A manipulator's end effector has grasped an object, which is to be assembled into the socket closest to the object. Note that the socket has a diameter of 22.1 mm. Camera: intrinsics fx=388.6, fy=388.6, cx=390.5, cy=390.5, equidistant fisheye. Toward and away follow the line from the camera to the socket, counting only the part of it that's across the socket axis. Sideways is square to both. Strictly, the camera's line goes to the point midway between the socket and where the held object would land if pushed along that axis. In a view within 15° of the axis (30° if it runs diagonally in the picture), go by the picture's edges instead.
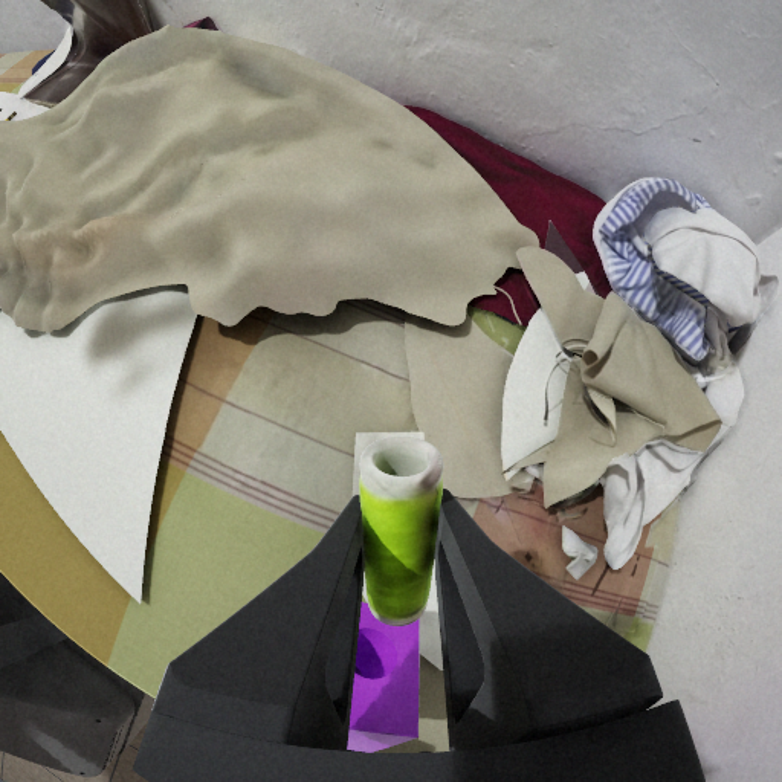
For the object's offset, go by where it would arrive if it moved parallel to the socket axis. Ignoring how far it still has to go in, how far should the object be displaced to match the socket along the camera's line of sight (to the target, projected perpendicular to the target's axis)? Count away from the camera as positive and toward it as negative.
-9.0 mm
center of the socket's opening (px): [370, 653]
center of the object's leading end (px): [397, 603]
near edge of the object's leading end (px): [380, 623]
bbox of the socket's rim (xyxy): [342, 628, 397, 678]
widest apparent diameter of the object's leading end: 58 px
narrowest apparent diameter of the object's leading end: 47 px
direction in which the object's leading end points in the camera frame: [-0.01, 0.89, 0.45]
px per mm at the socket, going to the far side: 2.2
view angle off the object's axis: 32 degrees
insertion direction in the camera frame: [-0.38, 0.81, 0.45]
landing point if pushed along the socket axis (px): [372, 629]
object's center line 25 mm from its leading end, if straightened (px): [429, 566]
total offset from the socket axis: 10.7 mm
